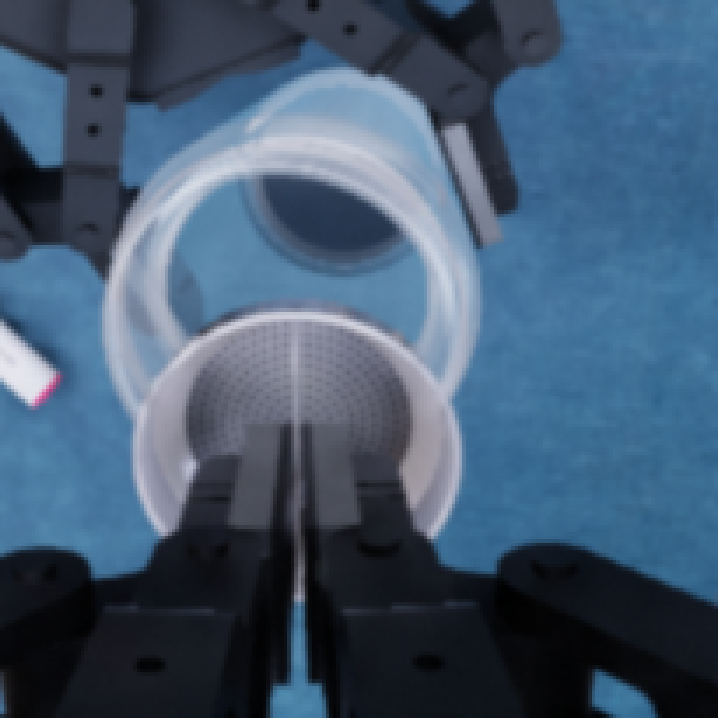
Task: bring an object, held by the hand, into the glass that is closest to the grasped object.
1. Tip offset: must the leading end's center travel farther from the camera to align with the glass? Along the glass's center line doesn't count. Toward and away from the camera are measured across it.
no
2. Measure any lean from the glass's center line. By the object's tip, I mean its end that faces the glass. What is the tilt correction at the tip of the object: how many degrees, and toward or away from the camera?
2° away from the camera
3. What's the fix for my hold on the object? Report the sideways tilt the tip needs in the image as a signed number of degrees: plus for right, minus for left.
6°
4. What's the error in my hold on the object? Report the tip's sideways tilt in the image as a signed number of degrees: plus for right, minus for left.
-6°
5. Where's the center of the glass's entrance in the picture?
(278,339)
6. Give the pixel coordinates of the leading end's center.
(298,425)
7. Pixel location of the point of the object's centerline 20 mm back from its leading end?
(295,484)
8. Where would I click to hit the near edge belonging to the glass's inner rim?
(328,181)
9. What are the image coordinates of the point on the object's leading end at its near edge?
(336,310)
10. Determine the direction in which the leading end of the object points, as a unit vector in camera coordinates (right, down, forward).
[-0.04, -0.34, 0.94]
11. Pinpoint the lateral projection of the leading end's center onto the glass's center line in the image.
(274,349)
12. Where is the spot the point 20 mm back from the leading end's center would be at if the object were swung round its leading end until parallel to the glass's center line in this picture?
(285,476)
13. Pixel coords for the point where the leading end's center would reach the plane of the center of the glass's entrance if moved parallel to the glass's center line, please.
(301,412)
